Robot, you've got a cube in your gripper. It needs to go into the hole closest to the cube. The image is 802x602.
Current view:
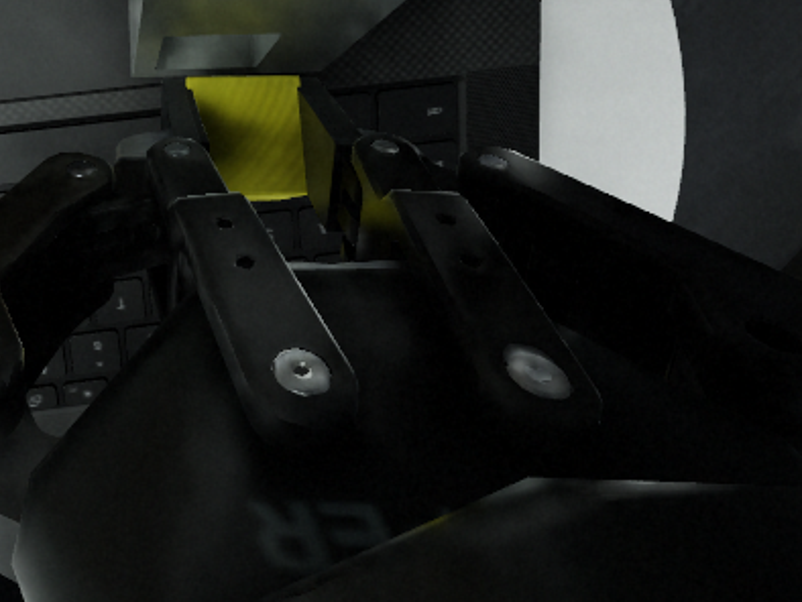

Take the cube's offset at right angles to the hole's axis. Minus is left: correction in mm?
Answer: -4.3 mm
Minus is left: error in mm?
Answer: 4.3 mm
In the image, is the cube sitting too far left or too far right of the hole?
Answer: Right
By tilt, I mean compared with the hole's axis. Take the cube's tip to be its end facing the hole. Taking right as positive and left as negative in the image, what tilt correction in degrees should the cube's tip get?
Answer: -2°
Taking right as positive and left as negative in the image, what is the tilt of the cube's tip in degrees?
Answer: 2°
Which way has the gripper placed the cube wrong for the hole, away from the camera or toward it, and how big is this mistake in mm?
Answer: Away from the camera, 5.1 mm.
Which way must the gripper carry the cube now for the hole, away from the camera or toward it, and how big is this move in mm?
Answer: Toward the camera, 5.1 mm.
